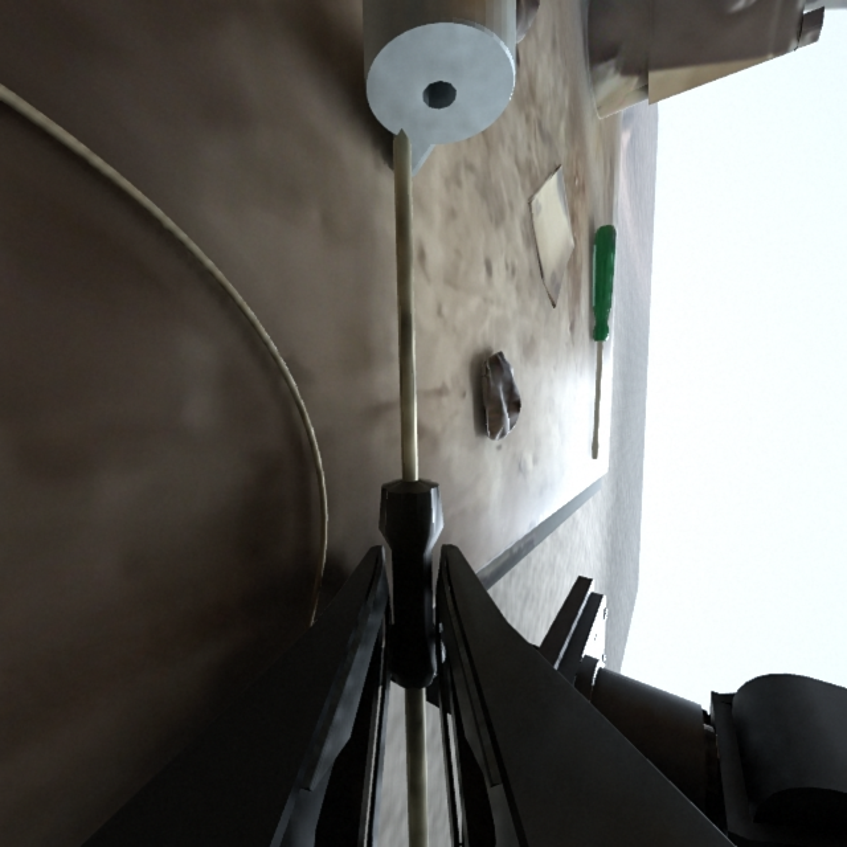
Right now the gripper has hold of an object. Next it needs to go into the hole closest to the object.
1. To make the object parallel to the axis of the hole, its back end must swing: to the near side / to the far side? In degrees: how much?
1° to the near side
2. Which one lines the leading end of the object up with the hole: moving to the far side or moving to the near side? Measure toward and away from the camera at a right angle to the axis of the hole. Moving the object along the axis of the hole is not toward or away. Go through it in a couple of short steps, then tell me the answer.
Leading end at (401, 127), hole at (439, 95)
Gap along the axis ≈ 5.1 mm
Pushed straight in, it lands at (401, 102)
Its miss has a component of 6.2 px to the far side
Scale that way ≈ 3.73 px/mm
Offset = 6.2 / 3.73 = 1.7 mm
=> Near side
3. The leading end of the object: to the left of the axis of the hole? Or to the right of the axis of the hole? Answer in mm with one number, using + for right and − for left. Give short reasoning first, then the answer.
Leading end at (401, 127), hole at (439, 95)
Gap along the axis ≈ 5.1 mm
Pushed straight in, it lands at (401, 102)
Its miss has a component of 38.3 px left
Scale that way ≈ 4.66 px/mm
Offset = 38.3 / 4.66 = 8.2 mm
=> -8.2
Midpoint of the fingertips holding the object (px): (410, 566)
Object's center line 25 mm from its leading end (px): (404, 247)
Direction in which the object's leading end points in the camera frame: [-0.02, -0.99, -0.11]
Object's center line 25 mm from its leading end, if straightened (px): (404, 246)
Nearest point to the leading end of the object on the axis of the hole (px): (439, 121)
